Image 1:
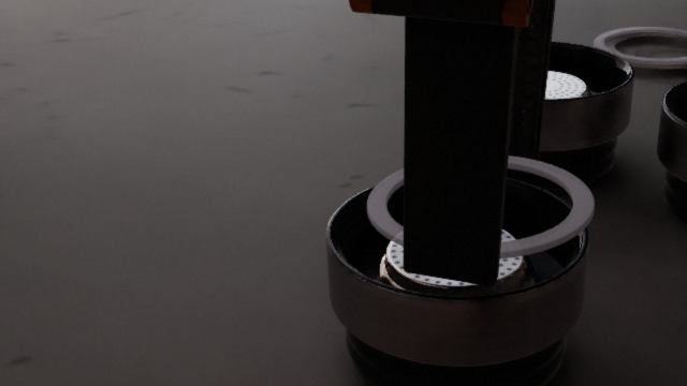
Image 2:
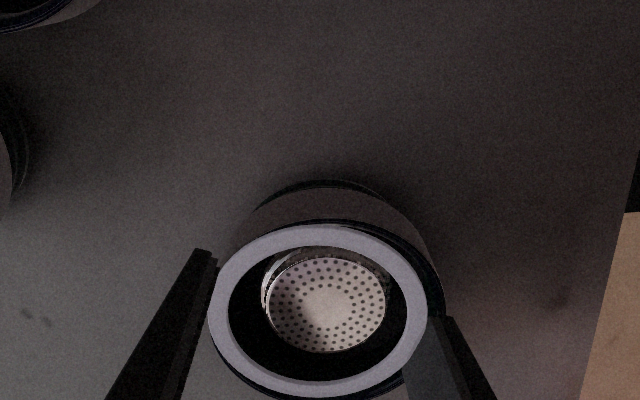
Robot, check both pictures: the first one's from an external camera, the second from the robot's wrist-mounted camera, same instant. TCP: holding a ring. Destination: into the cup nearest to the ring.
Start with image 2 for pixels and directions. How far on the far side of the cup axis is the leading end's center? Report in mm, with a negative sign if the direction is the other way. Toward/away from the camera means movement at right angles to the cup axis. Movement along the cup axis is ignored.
-6.5
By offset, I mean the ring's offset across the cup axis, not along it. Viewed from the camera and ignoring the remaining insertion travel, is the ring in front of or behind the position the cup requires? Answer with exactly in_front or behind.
in_front
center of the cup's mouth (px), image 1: (455, 227)
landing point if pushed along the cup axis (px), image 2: (317, 305)
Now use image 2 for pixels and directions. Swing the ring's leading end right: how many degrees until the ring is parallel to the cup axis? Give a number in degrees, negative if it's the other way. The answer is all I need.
-1
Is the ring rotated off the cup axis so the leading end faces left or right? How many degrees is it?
1 degree right
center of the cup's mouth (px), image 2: (327, 323)
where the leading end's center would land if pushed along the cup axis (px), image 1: (478, 221)
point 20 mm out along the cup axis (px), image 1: (456, 158)
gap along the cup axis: 4.9 mm
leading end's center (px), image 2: (317, 317)
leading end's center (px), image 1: (478, 204)
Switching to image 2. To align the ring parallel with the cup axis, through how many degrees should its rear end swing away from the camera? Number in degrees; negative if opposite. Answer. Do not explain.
-2
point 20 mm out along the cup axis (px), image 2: (330, 377)
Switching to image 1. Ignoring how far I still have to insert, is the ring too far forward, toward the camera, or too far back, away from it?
It's too far back.
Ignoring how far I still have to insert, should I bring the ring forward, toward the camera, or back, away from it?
I should bring it forward.
